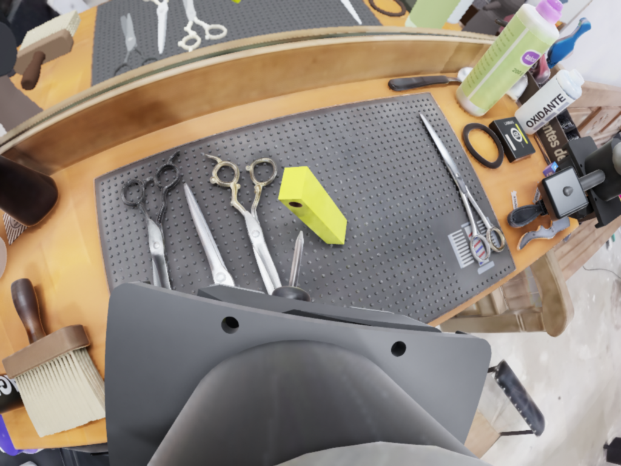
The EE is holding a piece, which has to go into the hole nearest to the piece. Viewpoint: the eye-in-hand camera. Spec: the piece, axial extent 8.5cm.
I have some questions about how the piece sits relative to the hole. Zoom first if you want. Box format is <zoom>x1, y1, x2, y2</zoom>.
<zoom>270, 180, 370, 280</zoom>
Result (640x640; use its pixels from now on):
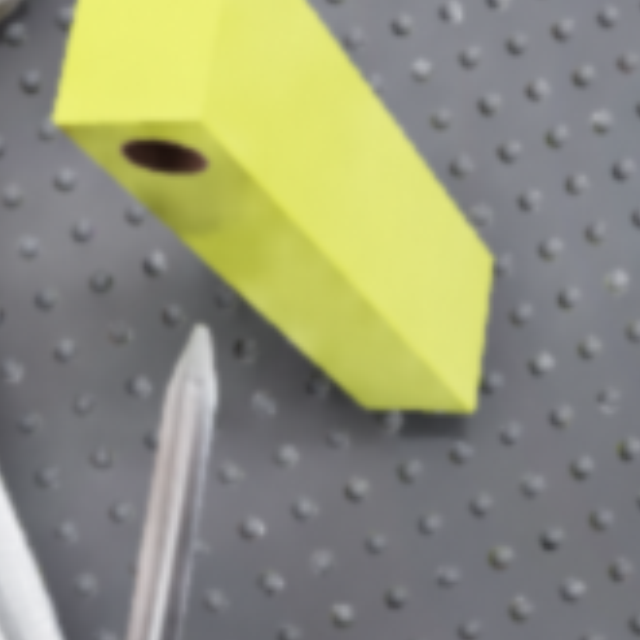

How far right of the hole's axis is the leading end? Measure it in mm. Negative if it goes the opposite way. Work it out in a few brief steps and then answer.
Leading end at (202, 327), hole at (164, 157)
Gap along the axis ≈ 16.8 mm
Pushed straight in, it lands at (229, 169)
Its miss has a component of 66.0 px right
Scale that way ≈ 9.94 px/mm
Offset = 66.0 / 9.94 = 6.6 mm
Answer: 6.6

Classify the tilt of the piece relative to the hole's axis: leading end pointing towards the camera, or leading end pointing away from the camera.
away
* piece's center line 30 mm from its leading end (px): (156, 621)
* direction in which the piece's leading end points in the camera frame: [0.13, -0.90, 0.42]
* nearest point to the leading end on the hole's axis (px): (135, 315)
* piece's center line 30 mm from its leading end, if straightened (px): (151, 630)
